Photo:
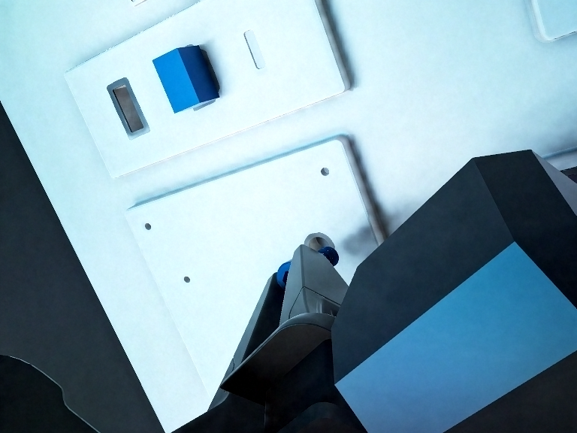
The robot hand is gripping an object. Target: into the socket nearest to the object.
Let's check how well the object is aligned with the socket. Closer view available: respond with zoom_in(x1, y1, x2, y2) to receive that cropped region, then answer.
zoom_in(300, 210, 400, 310)
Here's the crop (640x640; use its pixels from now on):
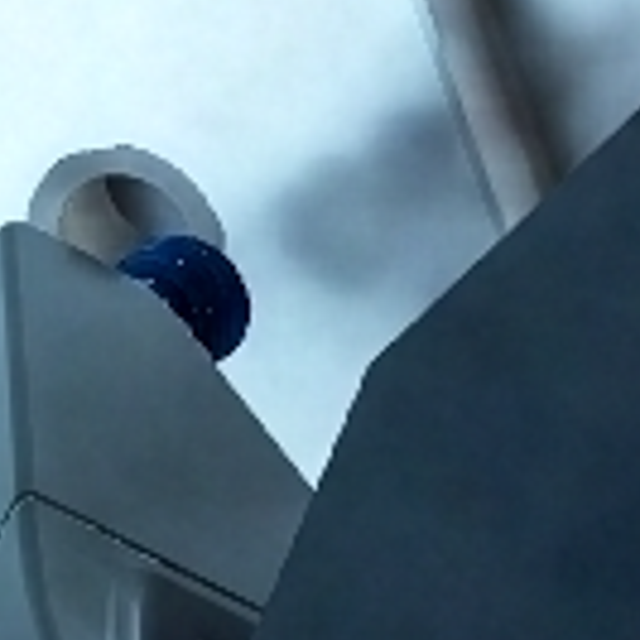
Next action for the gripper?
Tilt the object's back end 12° right and 6° down in the image, pivoting on its leading end. Move the object 7 mm left and 2 mm down in the image. Then guide it straight in.
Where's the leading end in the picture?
(189, 299)
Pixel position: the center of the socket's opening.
(124, 238)
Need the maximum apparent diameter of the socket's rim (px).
139 px
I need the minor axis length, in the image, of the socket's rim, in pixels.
120 px
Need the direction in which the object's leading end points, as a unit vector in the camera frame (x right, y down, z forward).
[0.52, -0.21, 0.83]
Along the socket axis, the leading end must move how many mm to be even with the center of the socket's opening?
11 mm
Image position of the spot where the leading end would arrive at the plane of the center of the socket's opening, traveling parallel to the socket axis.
(236, 230)
